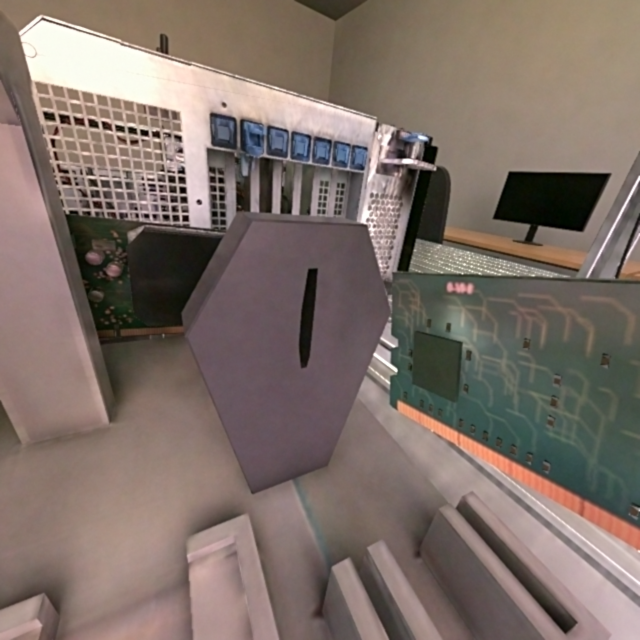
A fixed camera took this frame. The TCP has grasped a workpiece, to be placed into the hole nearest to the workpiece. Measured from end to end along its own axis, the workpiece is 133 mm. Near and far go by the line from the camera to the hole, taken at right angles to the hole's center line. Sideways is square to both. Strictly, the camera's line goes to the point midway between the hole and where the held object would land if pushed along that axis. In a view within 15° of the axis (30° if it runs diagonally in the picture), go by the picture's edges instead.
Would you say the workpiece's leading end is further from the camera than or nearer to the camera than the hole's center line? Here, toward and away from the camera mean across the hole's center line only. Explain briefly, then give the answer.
Leading end at [392, 341], hole at [306, 322]
Gap along the axis ≈ 25.9 mm
Pushed straight in, it lands at [335, 299]
Its miss has a component of 6.0 px further from the camera
Scale that way ≈ 2.75 px/mm
Offset = 6.0 / 2.75 = 2.2 mm
Final answer: further
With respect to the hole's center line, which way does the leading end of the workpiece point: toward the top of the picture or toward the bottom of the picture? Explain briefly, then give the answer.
Leading end at [392, 341]
30 mm back along its center line: [561, 394]
If it were straight, that would be at [535, 448]
The difference has a component of 55.9 px toward the top of the picture
At about 7.5 px/mm, that's 55.9 / 7.5 = 7.5 mm
Its tail end leans asin(7.5 / 30) = 14° that way, so its leading end points toward the bottom of the picture
Final answer: down
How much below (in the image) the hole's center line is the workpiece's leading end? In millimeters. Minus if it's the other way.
-10.6
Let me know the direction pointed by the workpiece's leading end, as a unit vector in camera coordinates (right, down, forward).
[-0.53, -0.17, 0.83]
